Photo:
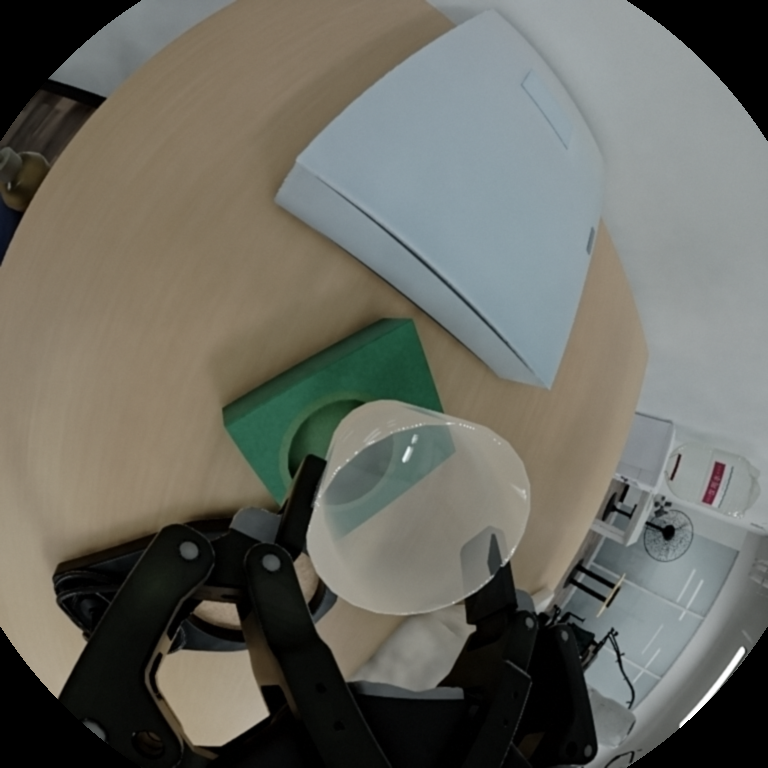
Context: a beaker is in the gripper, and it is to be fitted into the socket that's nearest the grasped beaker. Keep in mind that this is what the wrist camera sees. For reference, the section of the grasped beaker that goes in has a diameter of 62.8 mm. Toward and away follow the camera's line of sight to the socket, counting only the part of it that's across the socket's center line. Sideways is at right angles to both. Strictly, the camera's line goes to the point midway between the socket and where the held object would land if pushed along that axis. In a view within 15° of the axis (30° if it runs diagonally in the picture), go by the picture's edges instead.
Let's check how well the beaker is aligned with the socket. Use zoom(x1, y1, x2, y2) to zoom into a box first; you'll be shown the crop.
zoom(130, 190, 540, 600)
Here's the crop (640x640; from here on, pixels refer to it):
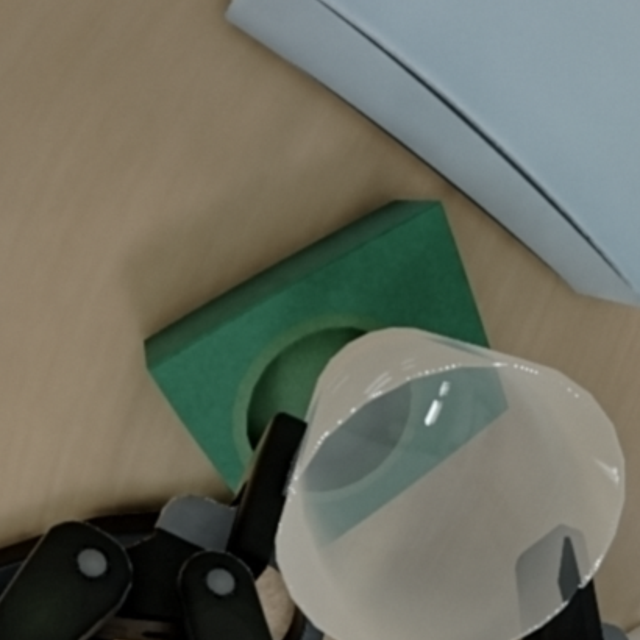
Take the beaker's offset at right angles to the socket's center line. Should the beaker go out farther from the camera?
No
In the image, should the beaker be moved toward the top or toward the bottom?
Bottom
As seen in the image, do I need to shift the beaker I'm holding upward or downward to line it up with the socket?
downward
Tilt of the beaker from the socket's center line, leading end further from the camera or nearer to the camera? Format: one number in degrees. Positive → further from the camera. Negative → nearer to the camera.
19
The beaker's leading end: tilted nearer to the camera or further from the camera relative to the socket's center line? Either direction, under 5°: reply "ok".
further
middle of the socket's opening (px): (334, 414)
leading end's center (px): (398, 412)
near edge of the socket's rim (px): (269, 361)
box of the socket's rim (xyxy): [246, 326, 411, 492]
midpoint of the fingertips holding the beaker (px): (427, 481)
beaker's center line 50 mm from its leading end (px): (431, 474)
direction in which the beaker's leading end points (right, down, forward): [-0.17, -0.10, 0.98]
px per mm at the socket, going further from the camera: 2.3
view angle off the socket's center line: 33°
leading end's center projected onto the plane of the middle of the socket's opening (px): (374, 395)
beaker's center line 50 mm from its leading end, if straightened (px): (492, 478)
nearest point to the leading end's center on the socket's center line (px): (355, 434)
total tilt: 22°
